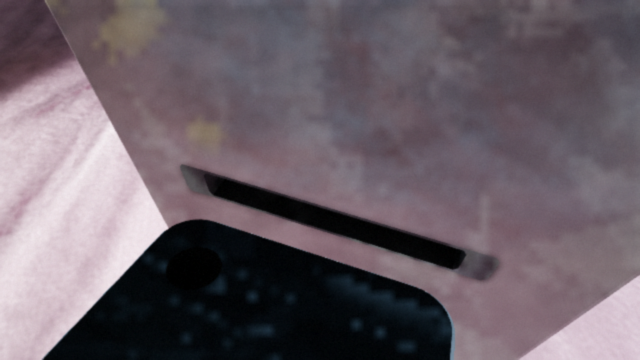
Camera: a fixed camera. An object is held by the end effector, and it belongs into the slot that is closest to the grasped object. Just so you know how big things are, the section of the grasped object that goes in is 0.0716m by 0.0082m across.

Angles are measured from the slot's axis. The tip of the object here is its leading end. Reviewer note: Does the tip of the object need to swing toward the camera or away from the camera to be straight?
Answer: The tip needs to swing 14° toward the camera.
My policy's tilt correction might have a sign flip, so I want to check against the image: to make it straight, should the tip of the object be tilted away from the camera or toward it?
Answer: The tip should be tilted toward the camera.
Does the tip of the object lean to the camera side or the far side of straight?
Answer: It leans to the far side, by 14°.
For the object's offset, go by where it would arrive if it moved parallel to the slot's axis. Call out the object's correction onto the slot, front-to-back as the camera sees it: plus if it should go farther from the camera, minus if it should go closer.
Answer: +2.2 mm
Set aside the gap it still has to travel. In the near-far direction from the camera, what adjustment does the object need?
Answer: Move it farther from the camera.
